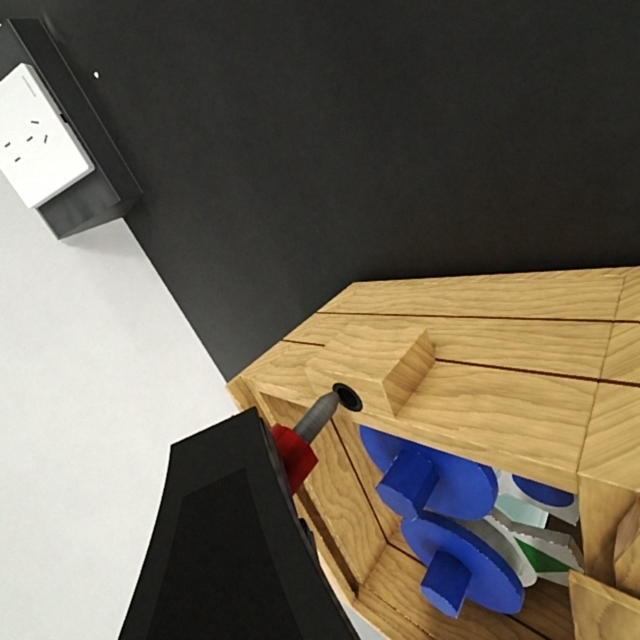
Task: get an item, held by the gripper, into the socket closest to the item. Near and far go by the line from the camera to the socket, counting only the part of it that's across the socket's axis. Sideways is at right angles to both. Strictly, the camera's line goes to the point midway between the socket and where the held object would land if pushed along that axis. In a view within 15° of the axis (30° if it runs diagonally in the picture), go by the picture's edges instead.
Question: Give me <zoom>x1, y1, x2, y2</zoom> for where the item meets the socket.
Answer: <zoom>240, 350, 390, 500</zoom>
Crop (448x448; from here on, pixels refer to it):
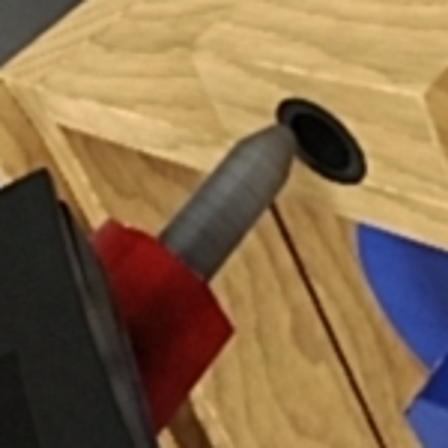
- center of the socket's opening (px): (320, 141)
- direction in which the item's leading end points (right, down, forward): [0.59, -0.58, 0.56]
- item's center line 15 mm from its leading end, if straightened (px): (181, 244)
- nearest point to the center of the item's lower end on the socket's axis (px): (301, 163)
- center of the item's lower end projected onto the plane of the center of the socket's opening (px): (305, 111)
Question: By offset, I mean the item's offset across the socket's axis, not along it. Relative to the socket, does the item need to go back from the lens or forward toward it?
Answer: Back from the lens, 2.2 mm.
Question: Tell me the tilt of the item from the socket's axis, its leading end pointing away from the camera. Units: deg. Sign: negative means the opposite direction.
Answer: -2
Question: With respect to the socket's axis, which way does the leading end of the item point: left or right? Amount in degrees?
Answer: 3 degrees left
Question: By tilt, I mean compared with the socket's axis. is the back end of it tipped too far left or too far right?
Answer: right
